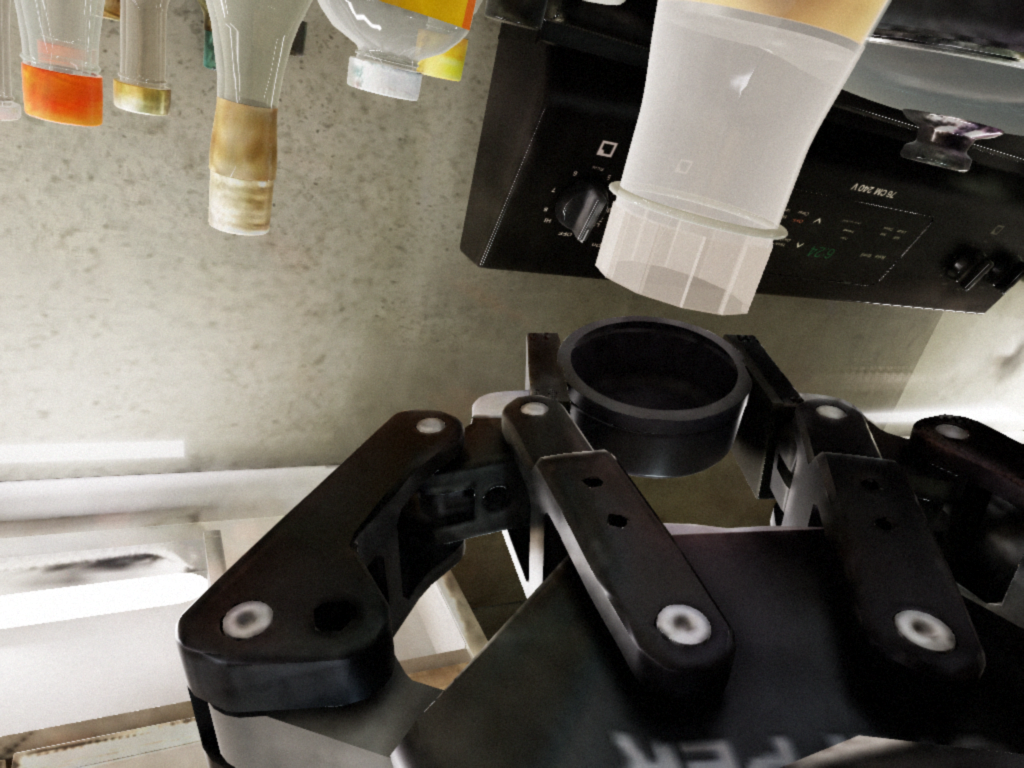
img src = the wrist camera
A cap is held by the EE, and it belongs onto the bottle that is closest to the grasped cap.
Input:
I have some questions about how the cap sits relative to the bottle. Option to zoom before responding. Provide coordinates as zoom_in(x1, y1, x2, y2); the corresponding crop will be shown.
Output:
zoom_in(460, 110, 820, 470)
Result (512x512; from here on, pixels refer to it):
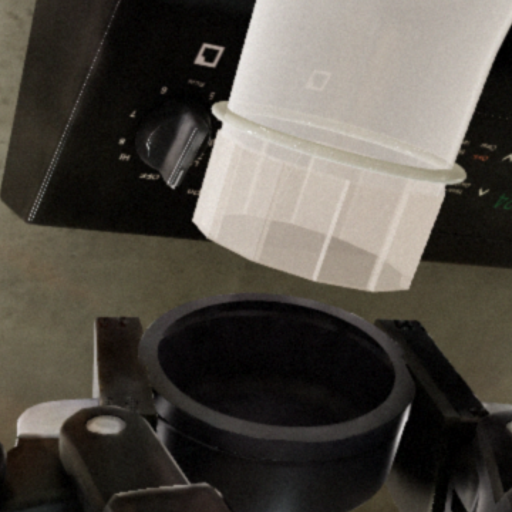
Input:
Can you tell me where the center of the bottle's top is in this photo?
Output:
(301, 248)
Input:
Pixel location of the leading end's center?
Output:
(275, 357)
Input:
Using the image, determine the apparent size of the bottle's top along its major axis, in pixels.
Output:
226 px
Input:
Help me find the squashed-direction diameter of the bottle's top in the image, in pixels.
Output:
50 px
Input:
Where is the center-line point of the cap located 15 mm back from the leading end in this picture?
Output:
(263, 436)
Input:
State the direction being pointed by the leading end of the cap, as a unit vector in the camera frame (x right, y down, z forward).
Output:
[0.01, -0.82, -0.57]
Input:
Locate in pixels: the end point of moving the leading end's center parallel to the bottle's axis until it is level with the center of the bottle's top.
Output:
(303, 272)
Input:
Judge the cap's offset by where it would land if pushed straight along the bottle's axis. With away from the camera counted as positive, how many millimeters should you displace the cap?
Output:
14.6 mm
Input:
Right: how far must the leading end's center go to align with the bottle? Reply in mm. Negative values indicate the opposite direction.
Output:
-1.5
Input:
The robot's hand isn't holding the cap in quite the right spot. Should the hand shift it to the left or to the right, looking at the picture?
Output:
It should shift it to the left.
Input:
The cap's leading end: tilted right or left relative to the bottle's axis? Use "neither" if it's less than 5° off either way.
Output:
left
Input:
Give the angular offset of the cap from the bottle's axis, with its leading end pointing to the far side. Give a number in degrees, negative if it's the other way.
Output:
-14
